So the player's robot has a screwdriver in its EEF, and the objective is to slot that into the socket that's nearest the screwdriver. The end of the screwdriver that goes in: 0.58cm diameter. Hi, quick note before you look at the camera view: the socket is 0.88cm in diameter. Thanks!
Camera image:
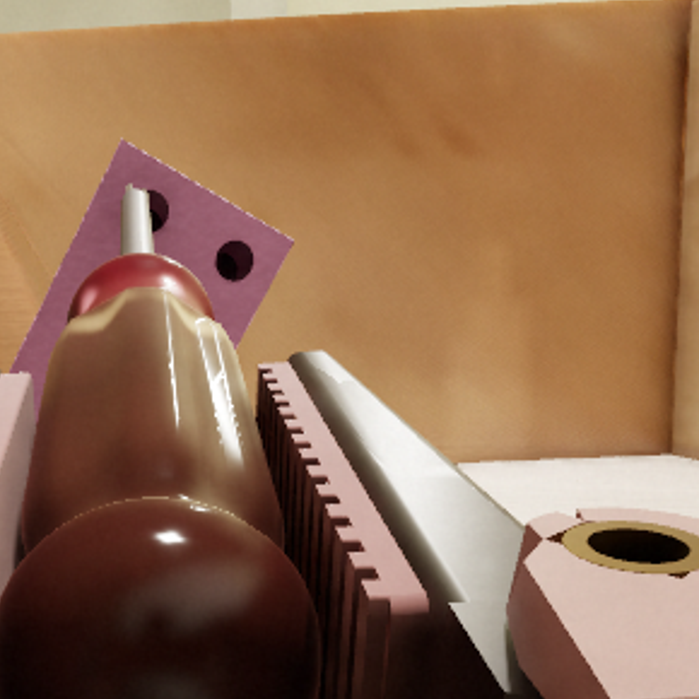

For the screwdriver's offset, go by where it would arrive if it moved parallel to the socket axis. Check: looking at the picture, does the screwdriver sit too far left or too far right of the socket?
Too far left
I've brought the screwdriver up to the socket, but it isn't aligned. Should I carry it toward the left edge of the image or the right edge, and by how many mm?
The right edge, 4 mm
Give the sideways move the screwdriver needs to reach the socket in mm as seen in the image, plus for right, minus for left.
+4 mm
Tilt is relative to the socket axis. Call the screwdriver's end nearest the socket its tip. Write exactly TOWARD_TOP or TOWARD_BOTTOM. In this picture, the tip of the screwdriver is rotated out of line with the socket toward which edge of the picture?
TOWARD_TOP
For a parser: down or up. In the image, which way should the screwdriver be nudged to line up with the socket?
down
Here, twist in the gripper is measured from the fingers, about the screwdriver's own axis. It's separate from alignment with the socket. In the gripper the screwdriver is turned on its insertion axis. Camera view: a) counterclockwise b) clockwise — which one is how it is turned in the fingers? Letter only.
b
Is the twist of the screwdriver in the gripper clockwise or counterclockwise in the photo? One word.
clockwise
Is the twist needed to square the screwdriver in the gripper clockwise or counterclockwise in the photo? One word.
counterclockwise
